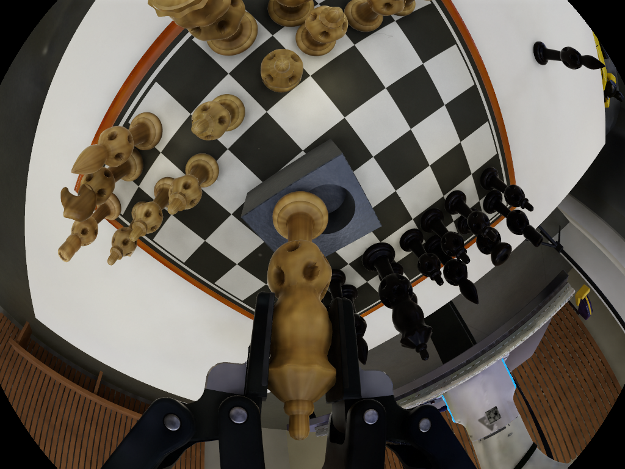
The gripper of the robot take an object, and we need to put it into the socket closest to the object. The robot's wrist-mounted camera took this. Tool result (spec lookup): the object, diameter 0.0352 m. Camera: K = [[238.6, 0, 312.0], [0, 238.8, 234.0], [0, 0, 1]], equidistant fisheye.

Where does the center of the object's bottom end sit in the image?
(300, 215)

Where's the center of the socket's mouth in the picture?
(327, 210)

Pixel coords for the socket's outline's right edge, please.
(355, 204)

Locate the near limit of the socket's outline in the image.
(322, 185)

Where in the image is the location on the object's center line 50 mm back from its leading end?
(300, 269)

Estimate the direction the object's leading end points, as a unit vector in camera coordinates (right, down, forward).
[-0.04, -0.58, 0.82]

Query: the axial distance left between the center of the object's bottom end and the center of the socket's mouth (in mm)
4.7 mm

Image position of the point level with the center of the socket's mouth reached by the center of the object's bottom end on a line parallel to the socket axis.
(299, 211)

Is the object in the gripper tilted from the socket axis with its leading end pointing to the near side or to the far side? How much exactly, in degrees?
Far side, 1 deg

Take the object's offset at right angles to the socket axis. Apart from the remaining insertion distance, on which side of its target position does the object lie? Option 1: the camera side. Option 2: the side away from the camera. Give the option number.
1

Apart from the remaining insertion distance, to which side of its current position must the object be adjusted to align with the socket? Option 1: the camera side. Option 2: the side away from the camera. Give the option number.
2

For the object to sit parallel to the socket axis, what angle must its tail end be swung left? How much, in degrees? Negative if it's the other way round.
-4
